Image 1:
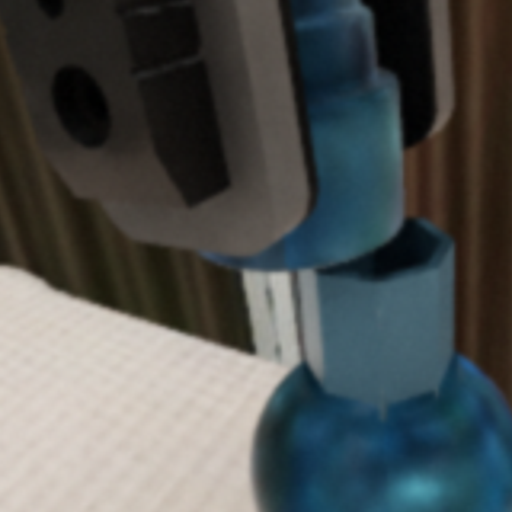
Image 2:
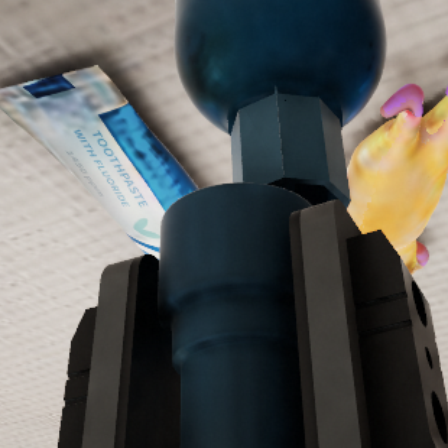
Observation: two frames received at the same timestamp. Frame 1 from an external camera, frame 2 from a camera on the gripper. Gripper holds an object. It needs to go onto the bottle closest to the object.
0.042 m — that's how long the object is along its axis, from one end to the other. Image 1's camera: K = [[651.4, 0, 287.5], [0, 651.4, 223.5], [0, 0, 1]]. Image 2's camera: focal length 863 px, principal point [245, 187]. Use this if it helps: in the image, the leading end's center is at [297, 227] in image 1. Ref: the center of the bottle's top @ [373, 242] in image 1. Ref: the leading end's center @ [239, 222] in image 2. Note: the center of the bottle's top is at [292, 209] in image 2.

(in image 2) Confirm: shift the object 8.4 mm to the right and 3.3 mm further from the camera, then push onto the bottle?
Yes. It's already straight, so go ahead.
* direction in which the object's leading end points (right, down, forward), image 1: [0.09, 0.92, 0.39]
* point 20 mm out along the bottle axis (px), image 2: [301, 322]
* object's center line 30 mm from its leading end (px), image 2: [251, 407]
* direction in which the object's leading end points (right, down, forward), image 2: [-0.06, -0.83, 0.56]
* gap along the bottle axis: 3.8 mm
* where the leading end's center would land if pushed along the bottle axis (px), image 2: [239, 201]
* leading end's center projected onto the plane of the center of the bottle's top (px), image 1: [300, 256]
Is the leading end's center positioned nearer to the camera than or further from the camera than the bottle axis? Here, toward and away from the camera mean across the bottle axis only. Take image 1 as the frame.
nearer
